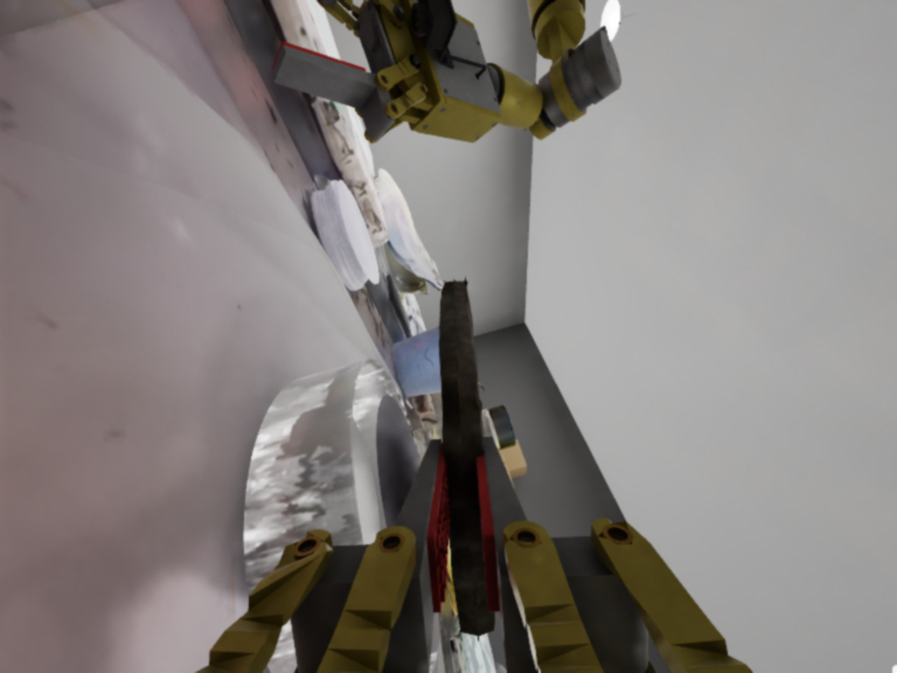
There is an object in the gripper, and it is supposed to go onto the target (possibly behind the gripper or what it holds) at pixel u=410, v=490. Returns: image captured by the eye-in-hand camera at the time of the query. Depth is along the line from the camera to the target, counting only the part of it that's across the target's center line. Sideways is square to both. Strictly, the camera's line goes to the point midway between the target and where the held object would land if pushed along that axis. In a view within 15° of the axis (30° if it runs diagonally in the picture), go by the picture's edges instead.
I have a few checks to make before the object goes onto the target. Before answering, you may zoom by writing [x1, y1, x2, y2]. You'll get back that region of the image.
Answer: [190, 123, 740, 673]
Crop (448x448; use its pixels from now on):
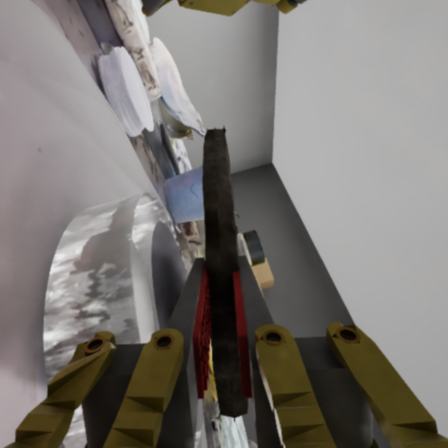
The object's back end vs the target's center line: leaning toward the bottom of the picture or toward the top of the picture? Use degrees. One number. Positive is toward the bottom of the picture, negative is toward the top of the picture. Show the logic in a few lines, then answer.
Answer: Leading end at (213, 257)
10 mm back along its center line: (225, 256)
If it were straight, that would be at (224, 254)
The difference has a component of 2.6 px toward the bottom of the picture
At about 1.25 px/mm, that's 2.6 / 1.25 = 2.1 mm
Its back end leans asin(2.1 / 10) = 12° that way, so its leading end points toward the top of the picture
Final answer: 12
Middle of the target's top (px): (179, 299)
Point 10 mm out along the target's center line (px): (190, 296)
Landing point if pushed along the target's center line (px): (170, 269)
